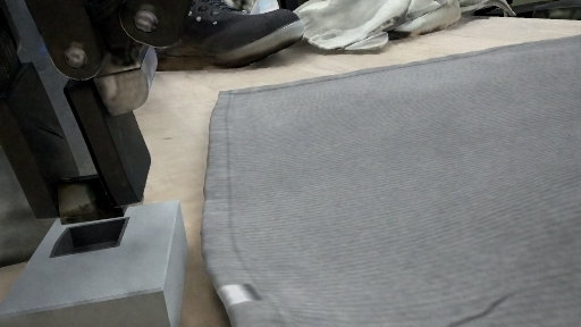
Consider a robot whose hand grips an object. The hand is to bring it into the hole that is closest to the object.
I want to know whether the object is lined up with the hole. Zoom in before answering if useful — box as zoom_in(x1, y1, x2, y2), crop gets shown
zoom_in(0, 157, 170, 327)
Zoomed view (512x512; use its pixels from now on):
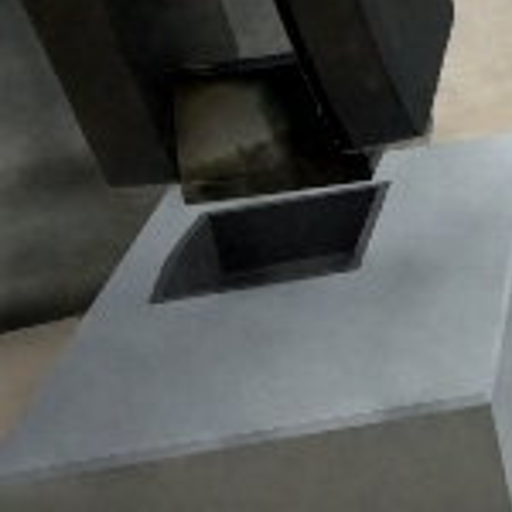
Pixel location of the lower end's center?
(298, 155)
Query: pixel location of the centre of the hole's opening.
(271, 239)
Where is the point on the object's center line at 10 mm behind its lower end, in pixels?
(276, 54)
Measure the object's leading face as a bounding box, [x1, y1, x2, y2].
[174, 108, 409, 209]
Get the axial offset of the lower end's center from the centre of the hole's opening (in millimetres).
12.7
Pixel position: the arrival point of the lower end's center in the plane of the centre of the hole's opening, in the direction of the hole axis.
(326, 280)
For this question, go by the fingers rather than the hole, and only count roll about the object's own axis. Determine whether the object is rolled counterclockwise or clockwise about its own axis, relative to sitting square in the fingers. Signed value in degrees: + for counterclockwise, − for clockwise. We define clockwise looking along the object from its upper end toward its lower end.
+6
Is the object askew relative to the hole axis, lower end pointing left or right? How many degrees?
1 degree left
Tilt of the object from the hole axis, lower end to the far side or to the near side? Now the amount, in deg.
0 degrees
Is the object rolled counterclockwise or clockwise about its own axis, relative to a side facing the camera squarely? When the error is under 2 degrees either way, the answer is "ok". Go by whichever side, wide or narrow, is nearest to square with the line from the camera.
clockwise
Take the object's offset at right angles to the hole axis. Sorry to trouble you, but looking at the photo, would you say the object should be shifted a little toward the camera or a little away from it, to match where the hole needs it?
away
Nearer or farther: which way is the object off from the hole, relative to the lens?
Nearer
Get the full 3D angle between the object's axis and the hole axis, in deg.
1
